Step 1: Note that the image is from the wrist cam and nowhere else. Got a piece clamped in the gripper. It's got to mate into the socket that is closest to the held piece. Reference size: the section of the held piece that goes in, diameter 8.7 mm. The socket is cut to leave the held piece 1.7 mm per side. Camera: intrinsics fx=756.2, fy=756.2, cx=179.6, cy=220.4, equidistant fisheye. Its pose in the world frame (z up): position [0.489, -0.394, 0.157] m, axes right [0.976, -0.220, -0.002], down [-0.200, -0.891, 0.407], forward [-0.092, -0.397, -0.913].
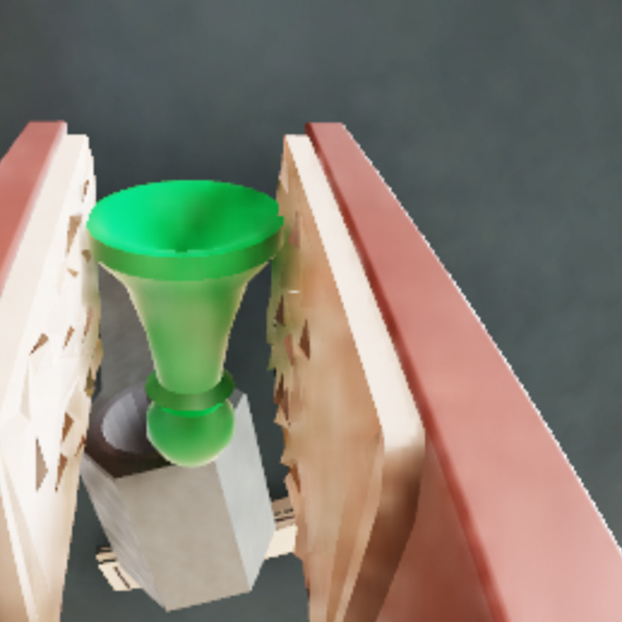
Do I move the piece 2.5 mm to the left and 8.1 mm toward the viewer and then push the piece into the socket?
Not yet. That move goes the wrong way. Swing the piece's rear end 11° to the left, pivoting on its leading end. Move the piece 2.5 mm to the left and 8.1 mm away from the viewer. Then guide it straight in.
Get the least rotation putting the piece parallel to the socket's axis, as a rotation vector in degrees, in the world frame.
[1, 0, 11]
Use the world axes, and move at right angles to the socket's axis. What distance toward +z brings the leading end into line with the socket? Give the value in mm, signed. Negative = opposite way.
-7.5
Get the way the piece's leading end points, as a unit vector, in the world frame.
[-0.19, -0.98, 0.02]
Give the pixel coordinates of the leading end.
(191,454)
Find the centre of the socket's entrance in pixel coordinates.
(155,416)
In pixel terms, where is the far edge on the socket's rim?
(146,386)
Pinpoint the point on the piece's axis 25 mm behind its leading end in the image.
(185,228)
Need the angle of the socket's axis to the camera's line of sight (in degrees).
53°
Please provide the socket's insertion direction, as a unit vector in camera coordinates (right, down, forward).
[0.22, 0.89, 0.40]
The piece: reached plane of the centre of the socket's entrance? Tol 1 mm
yes
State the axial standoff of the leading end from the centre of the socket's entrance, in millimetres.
0.1 mm
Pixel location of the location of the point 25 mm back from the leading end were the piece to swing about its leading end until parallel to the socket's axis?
(129,237)
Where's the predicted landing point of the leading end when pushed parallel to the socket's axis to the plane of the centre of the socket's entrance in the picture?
(191,454)
